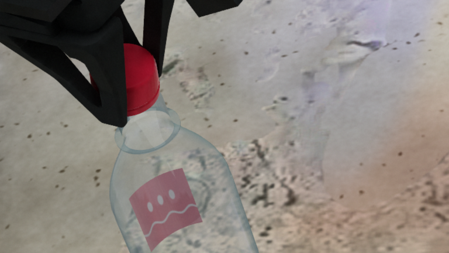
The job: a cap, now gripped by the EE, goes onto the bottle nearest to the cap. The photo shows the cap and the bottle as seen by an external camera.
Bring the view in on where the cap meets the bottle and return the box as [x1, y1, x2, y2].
[60, 30, 170, 140]
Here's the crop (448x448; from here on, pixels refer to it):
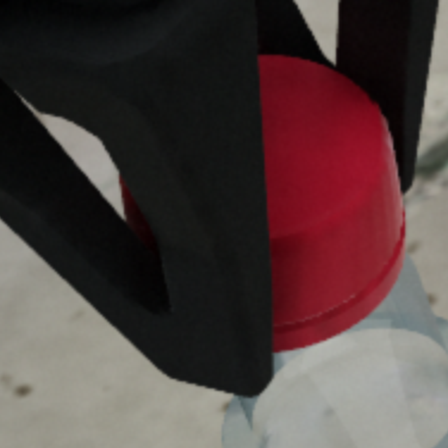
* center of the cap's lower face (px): (270, 252)
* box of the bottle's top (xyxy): [212, 233, 419, 376]
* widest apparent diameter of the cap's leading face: 274 px
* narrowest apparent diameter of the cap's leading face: 198 px
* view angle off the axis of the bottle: 53°
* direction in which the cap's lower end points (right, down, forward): [0.05, 0.66, 0.75]
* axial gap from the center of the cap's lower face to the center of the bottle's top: 7.2 mm
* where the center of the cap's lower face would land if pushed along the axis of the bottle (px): (288, 298)
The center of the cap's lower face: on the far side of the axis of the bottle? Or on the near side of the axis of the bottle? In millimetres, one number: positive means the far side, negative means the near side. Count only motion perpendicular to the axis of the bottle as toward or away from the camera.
3.0
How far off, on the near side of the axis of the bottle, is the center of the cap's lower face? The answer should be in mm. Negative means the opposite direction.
-3.0
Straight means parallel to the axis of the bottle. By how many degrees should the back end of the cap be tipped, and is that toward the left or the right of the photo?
9°, toward the left.
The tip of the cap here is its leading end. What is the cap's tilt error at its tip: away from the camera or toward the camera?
The tip is off by 11° away from the camera.
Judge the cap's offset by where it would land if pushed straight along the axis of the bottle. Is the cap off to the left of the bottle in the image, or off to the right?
It's off to the left.
